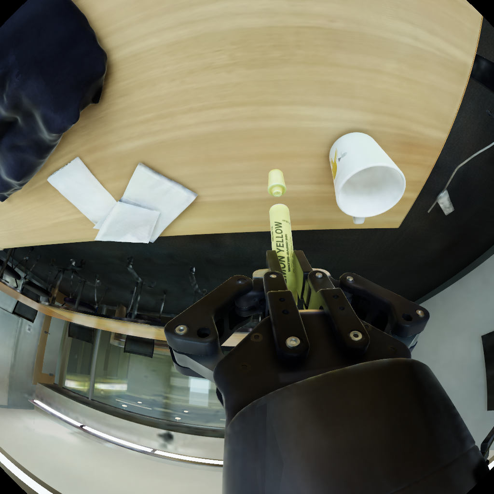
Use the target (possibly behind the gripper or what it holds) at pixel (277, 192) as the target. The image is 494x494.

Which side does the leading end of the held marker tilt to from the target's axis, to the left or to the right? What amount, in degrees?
left, 1°
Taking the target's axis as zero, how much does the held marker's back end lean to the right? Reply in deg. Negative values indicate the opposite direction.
1
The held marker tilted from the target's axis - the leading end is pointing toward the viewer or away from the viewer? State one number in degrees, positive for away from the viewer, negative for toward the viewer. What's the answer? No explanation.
1
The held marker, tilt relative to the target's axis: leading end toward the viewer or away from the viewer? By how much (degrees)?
away, 1°
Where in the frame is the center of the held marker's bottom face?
(279, 210)
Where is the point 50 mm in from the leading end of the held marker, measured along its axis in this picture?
(283, 256)
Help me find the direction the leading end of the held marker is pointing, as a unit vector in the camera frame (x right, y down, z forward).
[0.01, -0.84, 0.55]
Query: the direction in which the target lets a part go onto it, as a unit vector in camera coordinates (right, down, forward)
[0.03, -0.85, 0.52]
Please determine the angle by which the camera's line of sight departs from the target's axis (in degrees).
45°
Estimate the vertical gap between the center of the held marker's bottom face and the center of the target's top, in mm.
20.6 mm
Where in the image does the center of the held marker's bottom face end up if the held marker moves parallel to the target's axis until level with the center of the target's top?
(277, 194)
